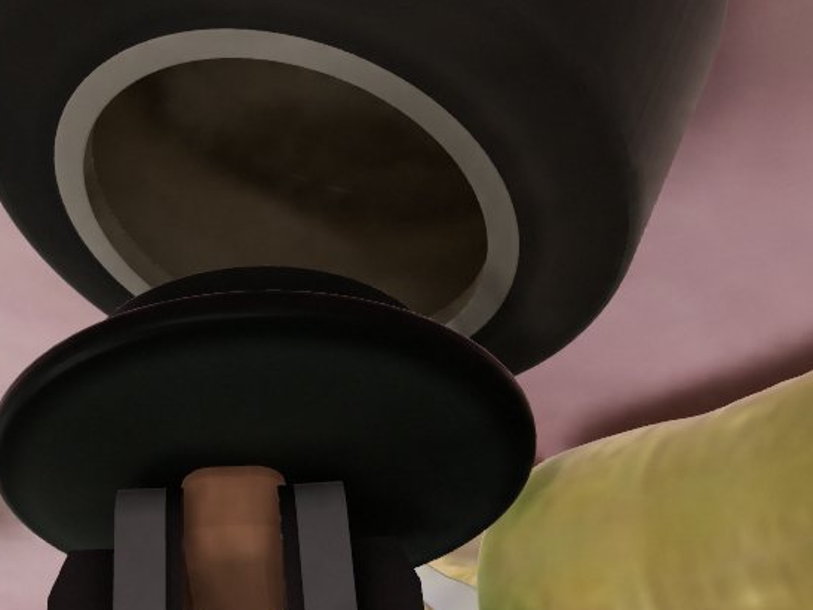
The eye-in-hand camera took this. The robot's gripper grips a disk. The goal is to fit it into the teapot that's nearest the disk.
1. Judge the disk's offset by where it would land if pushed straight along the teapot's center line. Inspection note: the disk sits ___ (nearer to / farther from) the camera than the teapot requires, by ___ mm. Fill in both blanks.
Farther from, 1.9 mm
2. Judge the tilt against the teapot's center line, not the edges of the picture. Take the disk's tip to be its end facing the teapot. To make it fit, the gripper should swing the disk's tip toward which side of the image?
Right
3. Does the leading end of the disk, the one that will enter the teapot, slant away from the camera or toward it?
away
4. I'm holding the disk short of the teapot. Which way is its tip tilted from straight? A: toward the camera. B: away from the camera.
B
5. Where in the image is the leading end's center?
(262, 382)
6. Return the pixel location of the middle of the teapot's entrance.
(281, 226)
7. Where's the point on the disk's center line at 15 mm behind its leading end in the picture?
(264, 494)
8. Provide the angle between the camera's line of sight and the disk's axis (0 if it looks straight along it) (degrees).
55.0°
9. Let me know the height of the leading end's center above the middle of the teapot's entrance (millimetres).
21.2 mm
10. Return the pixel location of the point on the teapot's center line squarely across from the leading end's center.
(236, 364)
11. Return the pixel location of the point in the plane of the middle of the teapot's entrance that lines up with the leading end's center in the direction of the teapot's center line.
(305, 245)
